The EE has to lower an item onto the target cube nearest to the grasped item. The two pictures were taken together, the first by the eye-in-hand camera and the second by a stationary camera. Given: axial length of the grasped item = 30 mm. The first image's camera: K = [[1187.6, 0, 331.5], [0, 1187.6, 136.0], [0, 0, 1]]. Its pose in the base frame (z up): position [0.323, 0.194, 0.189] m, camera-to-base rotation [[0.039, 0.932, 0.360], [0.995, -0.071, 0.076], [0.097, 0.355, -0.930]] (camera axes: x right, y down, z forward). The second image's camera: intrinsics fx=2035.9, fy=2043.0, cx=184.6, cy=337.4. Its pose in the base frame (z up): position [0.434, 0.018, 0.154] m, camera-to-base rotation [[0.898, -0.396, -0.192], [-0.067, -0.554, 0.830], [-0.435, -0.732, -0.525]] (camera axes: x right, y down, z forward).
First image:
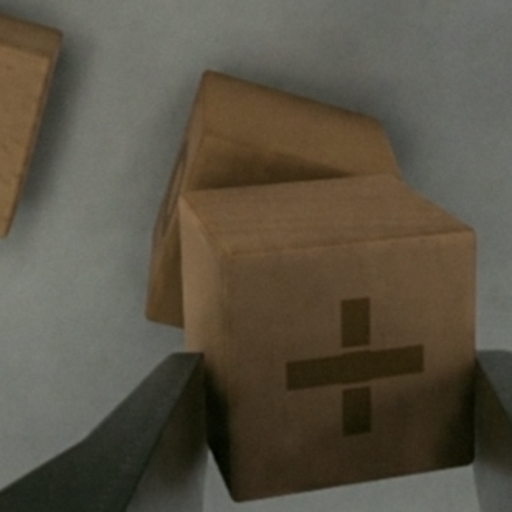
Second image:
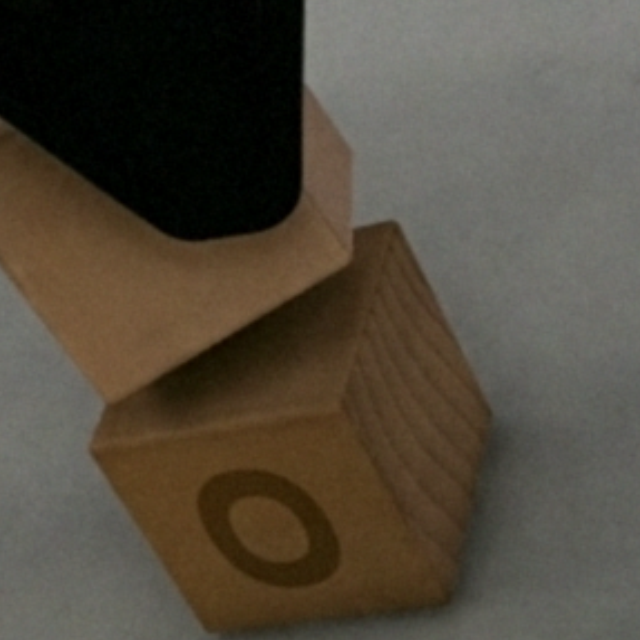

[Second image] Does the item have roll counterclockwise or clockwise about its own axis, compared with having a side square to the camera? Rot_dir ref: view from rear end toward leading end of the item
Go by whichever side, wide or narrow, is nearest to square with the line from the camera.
clockwise

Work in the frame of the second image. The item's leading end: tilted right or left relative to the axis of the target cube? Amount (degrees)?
right, 6°

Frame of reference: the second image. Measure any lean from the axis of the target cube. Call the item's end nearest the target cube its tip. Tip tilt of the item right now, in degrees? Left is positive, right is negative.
-6°

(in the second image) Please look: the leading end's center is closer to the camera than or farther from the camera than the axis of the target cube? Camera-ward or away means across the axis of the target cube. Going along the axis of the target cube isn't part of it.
farther

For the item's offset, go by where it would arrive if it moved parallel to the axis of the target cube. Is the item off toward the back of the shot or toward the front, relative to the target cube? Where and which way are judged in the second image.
Toward the back

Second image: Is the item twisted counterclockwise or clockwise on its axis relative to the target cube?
counterclockwise

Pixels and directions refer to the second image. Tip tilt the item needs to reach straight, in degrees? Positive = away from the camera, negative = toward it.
+13°

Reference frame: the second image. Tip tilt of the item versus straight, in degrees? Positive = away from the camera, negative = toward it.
-13°
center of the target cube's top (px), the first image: (275, 256)
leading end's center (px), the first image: (290, 286)
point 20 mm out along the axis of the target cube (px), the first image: (283, 328)
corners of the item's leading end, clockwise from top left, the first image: (177, 190), (391, 172), (393, 373), (186, 401)
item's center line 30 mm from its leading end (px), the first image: (356, 366)
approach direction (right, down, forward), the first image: [-0.10, -0.36, 0.93]
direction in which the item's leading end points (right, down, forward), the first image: [-0.29, -0.19, 0.94]
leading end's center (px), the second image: (237, 277)
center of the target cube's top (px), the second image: (242, 330)
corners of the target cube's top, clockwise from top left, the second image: (158, 266), (399, 213), (341, 405), (80, 451)
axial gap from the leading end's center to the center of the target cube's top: 5.3 mm
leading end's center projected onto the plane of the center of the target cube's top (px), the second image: (258, 314)
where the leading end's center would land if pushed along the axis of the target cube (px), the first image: (287, 268)
